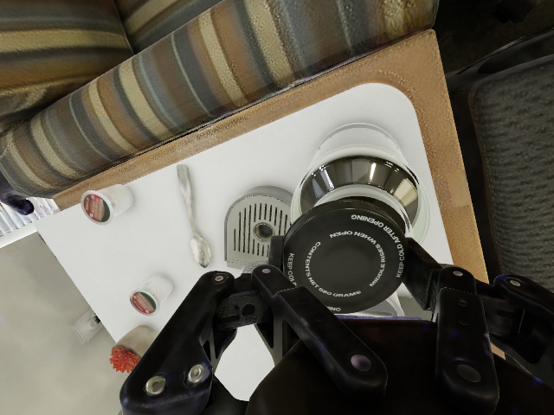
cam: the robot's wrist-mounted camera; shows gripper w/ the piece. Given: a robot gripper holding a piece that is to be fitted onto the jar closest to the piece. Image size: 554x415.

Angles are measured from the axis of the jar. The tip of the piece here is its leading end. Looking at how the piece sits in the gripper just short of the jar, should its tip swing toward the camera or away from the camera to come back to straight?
Its tip should swing 2° away from the camera.
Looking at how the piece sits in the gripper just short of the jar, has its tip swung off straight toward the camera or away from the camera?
Its tip has swung 2° toward the camera.
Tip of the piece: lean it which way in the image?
Right
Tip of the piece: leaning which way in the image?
Left
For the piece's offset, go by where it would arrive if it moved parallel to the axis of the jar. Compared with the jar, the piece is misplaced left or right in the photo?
Left
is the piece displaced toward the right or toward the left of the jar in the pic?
toward the left
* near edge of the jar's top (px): (359, 191)
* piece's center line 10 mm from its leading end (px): (345, 266)
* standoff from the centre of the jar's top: 12.2 mm
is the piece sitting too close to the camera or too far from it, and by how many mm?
too far from the camera, 2.6 mm
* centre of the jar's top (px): (356, 241)
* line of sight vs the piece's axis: 35°
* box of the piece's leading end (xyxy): [280, 198, 404, 303]
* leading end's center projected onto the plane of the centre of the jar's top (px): (342, 244)
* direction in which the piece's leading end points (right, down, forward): [0.02, -0.41, 0.91]
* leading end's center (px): (341, 255)
